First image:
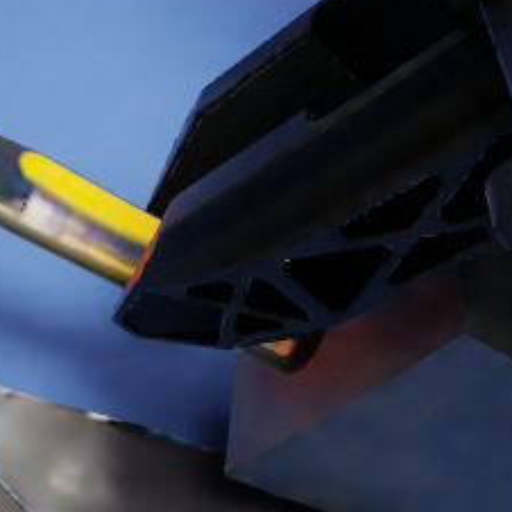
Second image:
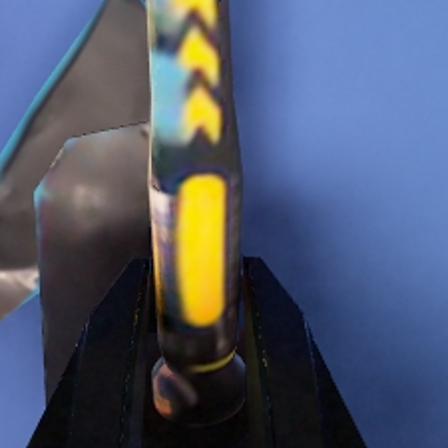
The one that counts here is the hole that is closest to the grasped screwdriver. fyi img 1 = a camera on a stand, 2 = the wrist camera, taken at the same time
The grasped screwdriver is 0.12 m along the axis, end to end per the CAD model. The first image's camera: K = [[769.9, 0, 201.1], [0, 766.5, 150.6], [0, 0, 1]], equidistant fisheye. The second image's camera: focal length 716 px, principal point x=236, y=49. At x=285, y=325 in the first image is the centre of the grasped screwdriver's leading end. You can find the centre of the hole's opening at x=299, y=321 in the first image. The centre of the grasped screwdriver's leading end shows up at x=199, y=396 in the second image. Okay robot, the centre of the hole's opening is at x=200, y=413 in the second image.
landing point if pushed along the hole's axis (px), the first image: x=290, y=328
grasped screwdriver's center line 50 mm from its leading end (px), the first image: x=45, y=203
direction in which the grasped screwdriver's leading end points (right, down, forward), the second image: [0.00, 0.91, 0.42]

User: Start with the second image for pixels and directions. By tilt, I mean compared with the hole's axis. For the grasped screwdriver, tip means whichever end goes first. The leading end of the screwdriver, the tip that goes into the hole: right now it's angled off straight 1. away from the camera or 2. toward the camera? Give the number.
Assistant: 2

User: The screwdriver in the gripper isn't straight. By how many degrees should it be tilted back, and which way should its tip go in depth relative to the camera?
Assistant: 2.1°, tip away from the camera
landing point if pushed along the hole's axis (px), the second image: x=199, y=400

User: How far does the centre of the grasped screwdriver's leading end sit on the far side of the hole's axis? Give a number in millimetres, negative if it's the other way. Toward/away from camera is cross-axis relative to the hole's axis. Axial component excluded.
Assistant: 2.8

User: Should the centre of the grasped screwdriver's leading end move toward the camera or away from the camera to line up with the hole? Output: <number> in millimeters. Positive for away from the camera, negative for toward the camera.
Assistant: -2.8
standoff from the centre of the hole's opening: 1.2 mm
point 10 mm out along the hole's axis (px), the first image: x=257, y=299
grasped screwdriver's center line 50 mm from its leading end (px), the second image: x=193, y=193

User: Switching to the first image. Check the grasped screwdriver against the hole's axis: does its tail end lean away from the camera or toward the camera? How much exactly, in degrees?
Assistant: away, 2.4°

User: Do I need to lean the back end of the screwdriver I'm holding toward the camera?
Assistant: Yes.
